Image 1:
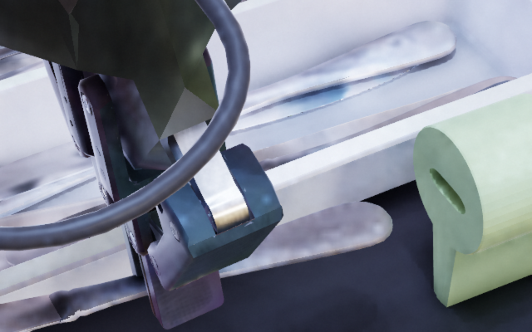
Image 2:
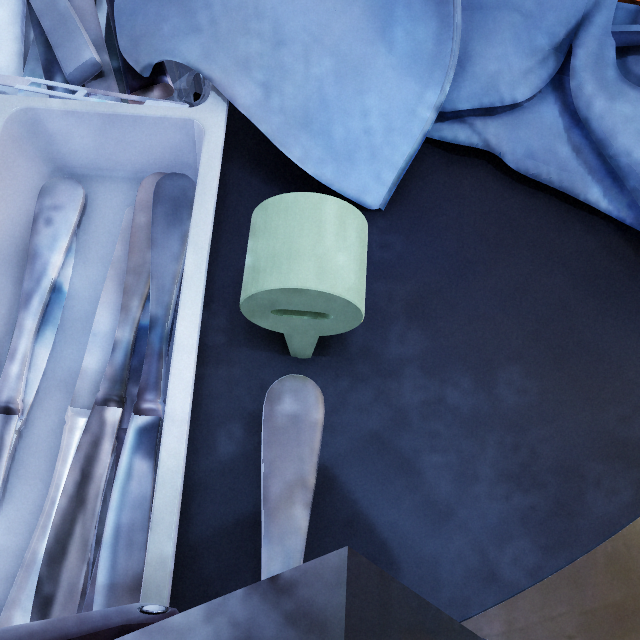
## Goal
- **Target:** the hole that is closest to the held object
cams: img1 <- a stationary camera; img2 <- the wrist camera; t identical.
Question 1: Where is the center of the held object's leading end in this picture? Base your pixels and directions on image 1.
(388, 215)

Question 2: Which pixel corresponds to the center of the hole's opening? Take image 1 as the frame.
(447, 190)

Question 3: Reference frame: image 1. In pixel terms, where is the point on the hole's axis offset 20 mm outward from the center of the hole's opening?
(395, 209)

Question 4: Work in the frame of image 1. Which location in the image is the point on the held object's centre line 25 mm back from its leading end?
(323, 233)

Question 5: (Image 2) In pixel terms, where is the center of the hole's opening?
(301, 314)

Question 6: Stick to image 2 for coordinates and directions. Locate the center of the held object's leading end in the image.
(296, 375)

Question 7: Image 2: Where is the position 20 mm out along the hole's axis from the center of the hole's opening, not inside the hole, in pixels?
(297, 366)

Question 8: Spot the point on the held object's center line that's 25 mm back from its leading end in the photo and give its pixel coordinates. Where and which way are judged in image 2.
(291, 444)

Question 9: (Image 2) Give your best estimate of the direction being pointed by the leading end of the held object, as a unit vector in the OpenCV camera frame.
[0.05, -0.88, 0.47]

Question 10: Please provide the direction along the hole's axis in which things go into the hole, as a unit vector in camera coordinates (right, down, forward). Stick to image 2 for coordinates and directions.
[0.07, -0.92, 0.37]

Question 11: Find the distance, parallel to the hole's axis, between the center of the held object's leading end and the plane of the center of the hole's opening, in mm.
22.8 mm

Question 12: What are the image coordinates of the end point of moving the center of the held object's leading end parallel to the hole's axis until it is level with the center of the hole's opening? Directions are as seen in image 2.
(301, 316)

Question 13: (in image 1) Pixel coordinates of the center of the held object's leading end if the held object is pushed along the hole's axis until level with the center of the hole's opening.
(447, 194)

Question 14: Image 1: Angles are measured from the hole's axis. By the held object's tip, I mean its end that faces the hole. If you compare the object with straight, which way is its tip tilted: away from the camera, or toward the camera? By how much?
Away from the camera, 5 degrees

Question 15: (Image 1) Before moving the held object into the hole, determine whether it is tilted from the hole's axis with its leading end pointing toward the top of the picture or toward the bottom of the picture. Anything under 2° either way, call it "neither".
Down

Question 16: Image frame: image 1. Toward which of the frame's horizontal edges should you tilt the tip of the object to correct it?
Toward the top edge

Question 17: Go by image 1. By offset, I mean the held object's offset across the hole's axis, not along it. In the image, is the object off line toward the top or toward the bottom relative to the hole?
Toward the bottom

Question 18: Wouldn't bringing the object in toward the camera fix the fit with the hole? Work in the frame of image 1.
Yes
